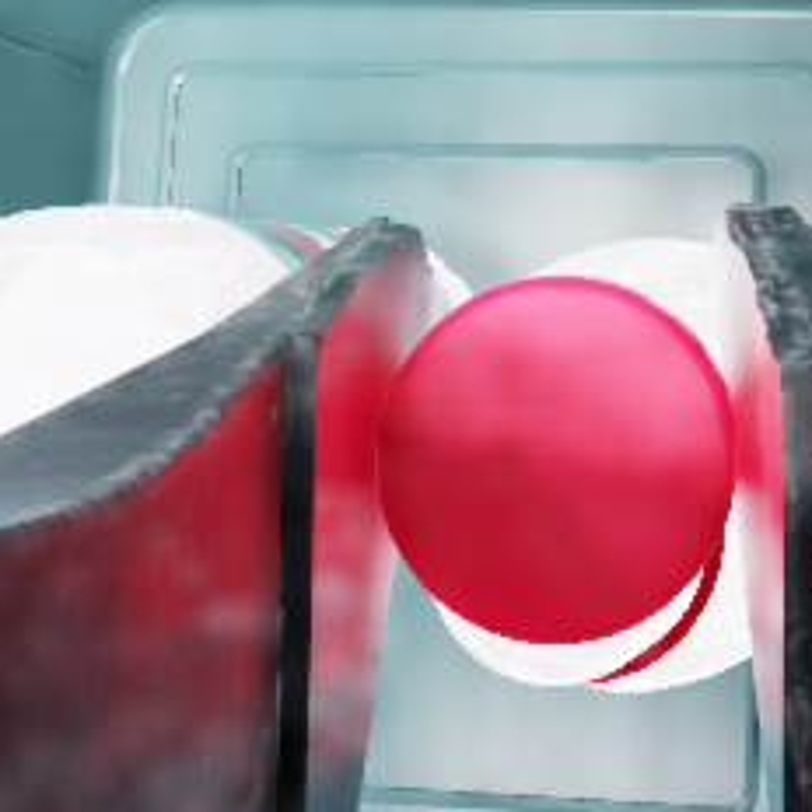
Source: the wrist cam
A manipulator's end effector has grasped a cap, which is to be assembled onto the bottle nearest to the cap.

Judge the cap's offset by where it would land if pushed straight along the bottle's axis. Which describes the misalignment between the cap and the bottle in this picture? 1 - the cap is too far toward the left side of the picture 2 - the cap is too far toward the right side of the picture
2
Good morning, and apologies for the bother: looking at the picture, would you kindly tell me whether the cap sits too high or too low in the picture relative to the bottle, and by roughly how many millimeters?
Too high, by 10.7 mm
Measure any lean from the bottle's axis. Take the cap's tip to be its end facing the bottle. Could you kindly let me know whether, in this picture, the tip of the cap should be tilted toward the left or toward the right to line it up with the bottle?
The tip should be tilted toward the right.
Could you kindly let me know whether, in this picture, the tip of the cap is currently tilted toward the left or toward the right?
The tip is tilted toward the left.
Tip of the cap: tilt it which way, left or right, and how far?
5° to the right
